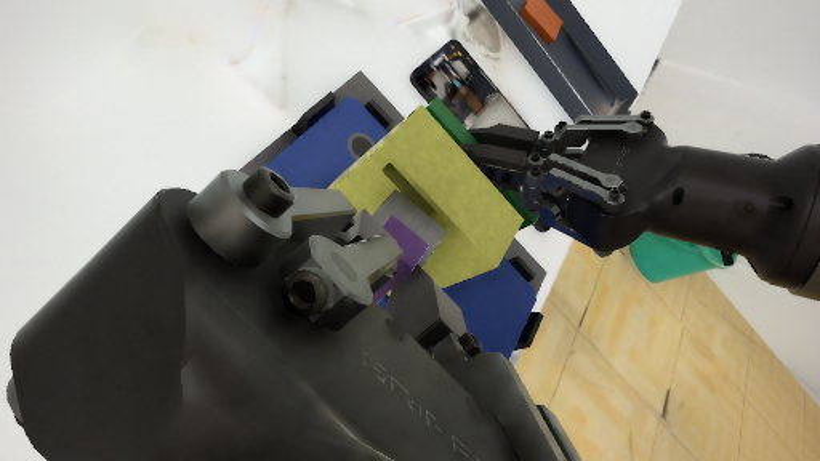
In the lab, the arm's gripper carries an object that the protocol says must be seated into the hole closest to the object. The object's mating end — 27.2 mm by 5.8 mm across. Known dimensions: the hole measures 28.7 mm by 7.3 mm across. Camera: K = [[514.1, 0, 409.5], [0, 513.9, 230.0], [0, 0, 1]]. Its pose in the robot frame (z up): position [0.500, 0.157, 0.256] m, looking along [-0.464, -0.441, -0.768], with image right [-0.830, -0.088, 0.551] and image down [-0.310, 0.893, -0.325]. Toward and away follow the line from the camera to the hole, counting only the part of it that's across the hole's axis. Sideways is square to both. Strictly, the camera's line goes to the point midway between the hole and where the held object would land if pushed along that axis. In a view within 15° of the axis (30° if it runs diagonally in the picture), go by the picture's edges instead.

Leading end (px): [418, 212]
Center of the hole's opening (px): [409, 192]
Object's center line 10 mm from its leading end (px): [407, 227]
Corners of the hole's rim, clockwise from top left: [380, 169], [390, 161], [439, 214], [428, 220]
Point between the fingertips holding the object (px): [389, 247]
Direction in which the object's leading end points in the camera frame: [0.47, -0.61, 0.64]
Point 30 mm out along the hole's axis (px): [370, 239]
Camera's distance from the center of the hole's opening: 20.7 cm
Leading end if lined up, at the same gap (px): [407, 195]
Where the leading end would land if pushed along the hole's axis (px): [421, 209]
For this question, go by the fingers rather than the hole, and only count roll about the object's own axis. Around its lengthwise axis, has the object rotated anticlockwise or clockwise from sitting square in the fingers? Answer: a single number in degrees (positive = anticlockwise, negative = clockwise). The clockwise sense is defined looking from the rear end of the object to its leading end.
12
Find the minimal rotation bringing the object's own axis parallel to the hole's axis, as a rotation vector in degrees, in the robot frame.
[-2, 1, 1]
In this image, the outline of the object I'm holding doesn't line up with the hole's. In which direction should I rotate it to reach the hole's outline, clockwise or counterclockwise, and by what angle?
Clockwise, 11°.
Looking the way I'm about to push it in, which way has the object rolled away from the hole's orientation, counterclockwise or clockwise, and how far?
Counterclockwise, 11°.
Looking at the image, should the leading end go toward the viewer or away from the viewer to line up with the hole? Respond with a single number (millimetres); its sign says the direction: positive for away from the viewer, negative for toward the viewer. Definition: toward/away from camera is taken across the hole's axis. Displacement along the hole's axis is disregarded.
-4.2
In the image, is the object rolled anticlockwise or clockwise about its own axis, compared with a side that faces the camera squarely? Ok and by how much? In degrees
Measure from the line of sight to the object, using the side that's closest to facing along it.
3° clockwise
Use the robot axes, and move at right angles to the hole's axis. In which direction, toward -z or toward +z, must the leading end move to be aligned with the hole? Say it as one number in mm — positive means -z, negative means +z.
-2.4
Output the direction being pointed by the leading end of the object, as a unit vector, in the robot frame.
[-0.49, -0.87, -0.04]
